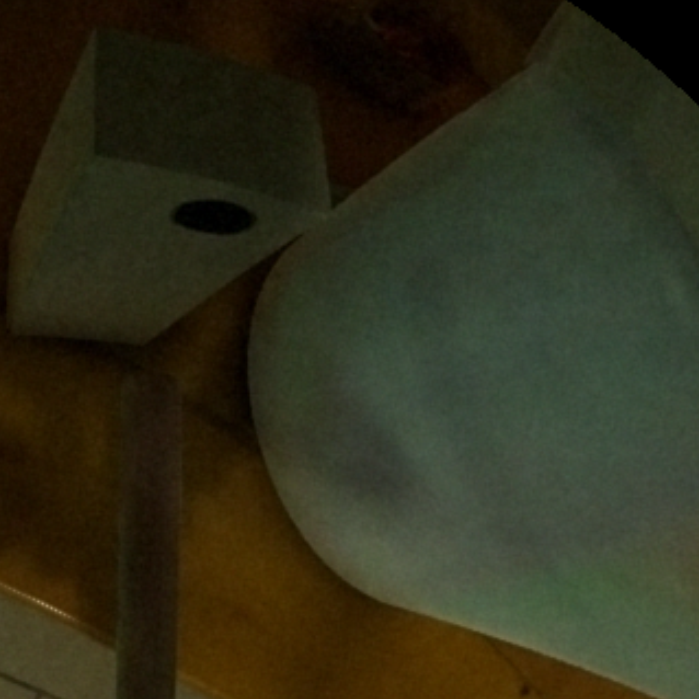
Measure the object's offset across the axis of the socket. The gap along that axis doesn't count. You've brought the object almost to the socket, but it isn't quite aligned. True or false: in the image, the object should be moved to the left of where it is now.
False
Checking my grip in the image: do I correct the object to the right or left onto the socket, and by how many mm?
Right, 12 mm
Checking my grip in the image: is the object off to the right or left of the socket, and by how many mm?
Left, 12 mm
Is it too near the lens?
No
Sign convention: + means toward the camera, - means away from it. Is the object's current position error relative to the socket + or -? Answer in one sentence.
The error is -.
